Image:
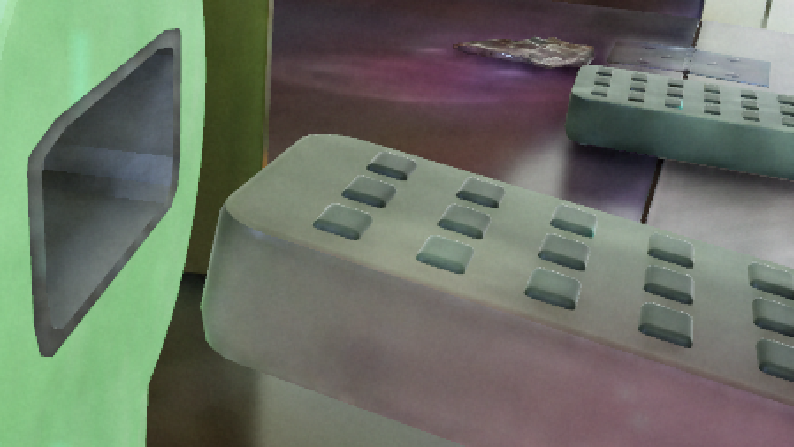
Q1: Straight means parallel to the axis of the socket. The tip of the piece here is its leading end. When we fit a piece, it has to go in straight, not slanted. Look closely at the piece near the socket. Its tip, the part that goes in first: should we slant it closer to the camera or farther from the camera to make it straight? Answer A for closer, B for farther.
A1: A
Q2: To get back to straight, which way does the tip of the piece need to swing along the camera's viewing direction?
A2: Toward the camera
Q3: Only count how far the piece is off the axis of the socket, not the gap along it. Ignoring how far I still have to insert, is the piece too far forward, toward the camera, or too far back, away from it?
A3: It's too far back.
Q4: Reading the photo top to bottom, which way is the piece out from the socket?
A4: Toward the bottom
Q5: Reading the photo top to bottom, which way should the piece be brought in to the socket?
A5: Toward the top
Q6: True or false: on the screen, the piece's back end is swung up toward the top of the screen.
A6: False
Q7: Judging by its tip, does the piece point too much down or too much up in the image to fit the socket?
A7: up
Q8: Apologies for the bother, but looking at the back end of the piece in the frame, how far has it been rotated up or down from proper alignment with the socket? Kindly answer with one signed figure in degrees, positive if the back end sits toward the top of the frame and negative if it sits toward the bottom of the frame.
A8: -10°
